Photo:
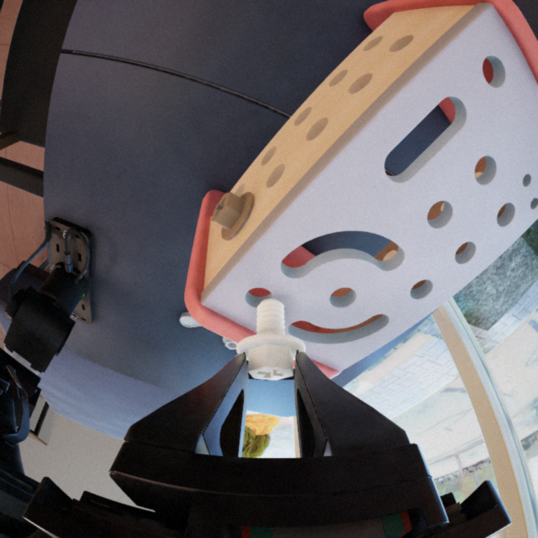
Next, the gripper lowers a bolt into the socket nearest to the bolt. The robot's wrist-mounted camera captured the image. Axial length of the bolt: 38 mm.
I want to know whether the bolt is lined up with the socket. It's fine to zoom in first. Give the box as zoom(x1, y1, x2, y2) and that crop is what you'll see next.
zoom(170, 260, 300, 390)
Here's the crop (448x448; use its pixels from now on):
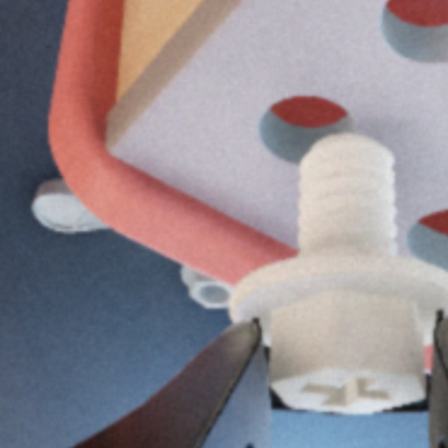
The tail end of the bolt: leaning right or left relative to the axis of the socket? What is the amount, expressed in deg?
right, 1°
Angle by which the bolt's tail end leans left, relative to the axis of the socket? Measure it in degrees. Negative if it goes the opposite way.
-1
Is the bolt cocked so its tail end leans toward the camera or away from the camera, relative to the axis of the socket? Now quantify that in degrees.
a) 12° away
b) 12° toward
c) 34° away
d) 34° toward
a
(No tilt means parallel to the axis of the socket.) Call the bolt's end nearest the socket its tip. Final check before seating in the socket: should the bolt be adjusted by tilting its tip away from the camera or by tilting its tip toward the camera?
It should be adjusted by tilting its tip 12° away from the camera.
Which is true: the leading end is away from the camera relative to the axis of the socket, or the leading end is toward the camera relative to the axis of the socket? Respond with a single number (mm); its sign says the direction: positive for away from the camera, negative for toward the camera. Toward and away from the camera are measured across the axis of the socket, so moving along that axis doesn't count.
-2.1
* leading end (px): (349, 152)
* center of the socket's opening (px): (307, 132)
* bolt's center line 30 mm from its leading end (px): (351, 335)
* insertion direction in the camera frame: [0.01, -0.62, 0.79]
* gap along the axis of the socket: 6.5 mm
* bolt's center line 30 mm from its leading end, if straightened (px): (348, 314)
